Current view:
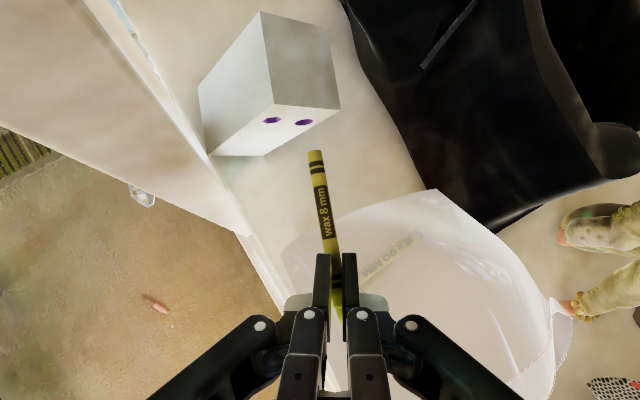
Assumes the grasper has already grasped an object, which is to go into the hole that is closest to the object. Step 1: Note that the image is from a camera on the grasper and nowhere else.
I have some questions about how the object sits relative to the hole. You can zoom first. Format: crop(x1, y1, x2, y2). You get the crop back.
crop(240, 100, 350, 210)
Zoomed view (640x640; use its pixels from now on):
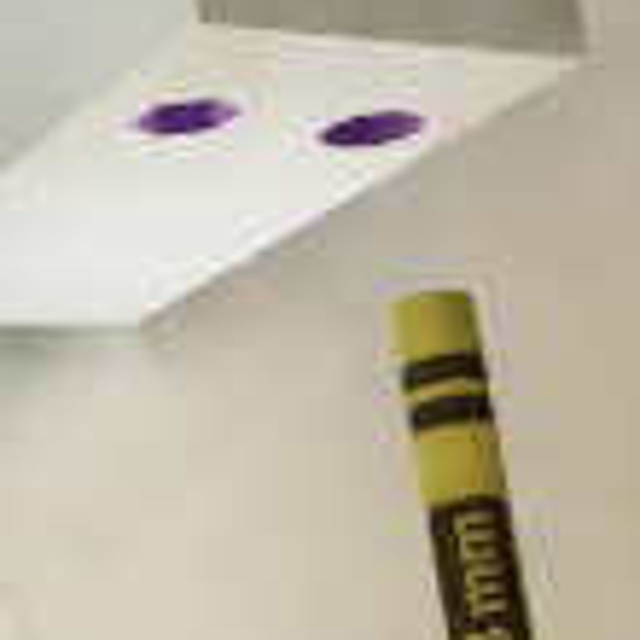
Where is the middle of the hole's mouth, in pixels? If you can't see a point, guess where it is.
[372, 130]
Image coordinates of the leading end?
[431, 302]
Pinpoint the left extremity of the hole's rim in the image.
[320, 139]
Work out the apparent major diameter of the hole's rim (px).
104 px
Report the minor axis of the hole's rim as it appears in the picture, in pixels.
32 px
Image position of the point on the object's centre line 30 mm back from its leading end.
[486, 616]
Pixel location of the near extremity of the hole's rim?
[369, 114]
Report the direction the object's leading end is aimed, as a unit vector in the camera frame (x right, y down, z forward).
[-0.17, -0.97, 0.17]
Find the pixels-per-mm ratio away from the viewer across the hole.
3.3
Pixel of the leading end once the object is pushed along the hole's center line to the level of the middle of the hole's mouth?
[402, 127]
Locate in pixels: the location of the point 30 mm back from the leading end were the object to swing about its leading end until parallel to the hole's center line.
[483, 619]
